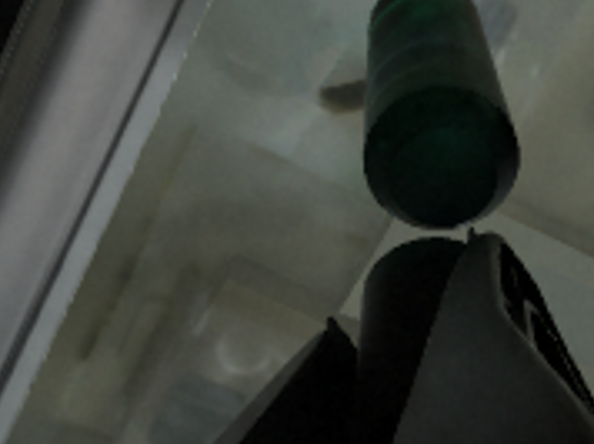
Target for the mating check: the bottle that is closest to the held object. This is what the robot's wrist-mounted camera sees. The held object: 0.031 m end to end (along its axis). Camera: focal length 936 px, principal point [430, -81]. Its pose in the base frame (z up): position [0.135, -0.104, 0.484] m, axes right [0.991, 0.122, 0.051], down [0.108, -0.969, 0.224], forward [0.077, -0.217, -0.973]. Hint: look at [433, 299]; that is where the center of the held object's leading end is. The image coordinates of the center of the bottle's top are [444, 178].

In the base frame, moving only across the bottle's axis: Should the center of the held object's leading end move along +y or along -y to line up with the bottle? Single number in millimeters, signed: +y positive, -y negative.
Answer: 4.5

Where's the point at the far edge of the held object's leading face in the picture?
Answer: [440, 359]

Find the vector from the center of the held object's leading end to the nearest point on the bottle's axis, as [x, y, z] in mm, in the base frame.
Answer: [2.8, 4.5, 0.0]

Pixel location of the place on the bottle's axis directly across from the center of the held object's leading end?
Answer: [457, 273]

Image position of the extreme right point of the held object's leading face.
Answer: [505, 292]

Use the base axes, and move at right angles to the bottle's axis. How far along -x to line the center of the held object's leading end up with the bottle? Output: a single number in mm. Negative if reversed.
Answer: -2.8

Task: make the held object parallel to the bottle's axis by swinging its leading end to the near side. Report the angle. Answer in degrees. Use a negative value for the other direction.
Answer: -2

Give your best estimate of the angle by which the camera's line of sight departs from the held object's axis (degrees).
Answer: 38 degrees

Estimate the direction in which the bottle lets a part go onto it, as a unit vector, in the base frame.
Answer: [0.00, 0.00, -1.00]

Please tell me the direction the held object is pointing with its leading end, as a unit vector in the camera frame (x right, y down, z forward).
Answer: [-0.02, -0.27, 0.96]

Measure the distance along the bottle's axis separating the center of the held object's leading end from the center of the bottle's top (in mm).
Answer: 28.1 mm

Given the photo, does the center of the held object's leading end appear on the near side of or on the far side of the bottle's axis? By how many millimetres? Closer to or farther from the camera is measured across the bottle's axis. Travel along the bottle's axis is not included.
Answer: Far side, 3.7 mm

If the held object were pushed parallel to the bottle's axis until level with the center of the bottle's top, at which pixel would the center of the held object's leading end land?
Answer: [425, 200]
